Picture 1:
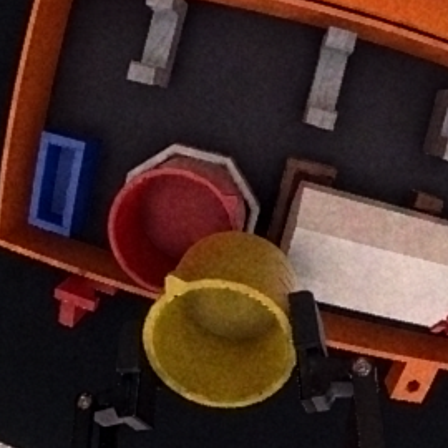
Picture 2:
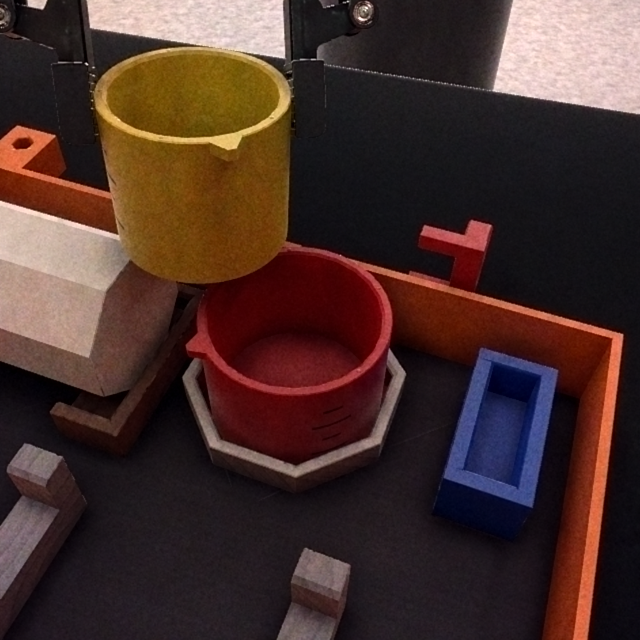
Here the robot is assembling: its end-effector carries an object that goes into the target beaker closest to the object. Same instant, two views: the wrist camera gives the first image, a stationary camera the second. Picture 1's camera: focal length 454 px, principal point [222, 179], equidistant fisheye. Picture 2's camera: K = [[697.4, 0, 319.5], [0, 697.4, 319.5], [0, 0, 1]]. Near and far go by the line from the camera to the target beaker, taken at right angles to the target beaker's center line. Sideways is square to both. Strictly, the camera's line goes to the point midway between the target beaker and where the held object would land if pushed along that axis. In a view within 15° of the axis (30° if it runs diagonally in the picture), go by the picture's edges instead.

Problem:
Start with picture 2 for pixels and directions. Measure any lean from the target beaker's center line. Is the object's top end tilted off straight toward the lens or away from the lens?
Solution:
Away from the lens, 4 degrees.
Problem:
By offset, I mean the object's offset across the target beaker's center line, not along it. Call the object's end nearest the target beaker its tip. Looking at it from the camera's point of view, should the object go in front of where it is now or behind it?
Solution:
front
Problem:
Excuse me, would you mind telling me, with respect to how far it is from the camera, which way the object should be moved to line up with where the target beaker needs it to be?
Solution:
Nearer the camera
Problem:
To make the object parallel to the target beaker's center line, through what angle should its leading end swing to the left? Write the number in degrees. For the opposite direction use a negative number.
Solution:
-3
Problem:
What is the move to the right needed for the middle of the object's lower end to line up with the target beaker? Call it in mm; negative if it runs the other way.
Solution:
23.9
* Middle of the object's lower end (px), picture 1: [235, 288]
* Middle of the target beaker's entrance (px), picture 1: [170, 234]
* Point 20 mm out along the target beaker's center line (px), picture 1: [158, 248]
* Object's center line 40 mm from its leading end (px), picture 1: [219, 344]
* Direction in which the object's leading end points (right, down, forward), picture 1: [0.15, -0.22, 0.96]
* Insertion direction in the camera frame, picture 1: [0.12, -0.15, 0.98]
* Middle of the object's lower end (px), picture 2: [204, 228]
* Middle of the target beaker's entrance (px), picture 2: [295, 313]
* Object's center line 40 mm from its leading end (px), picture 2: [194, 101]
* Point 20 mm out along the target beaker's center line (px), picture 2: [294, 264]
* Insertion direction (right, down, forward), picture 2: [-0.02, 0.65, 0.76]
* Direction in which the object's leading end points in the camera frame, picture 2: [-0.06, 0.70, 0.72]
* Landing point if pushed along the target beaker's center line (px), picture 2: [209, 261]
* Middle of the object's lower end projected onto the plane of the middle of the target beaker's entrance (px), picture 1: [238, 276]
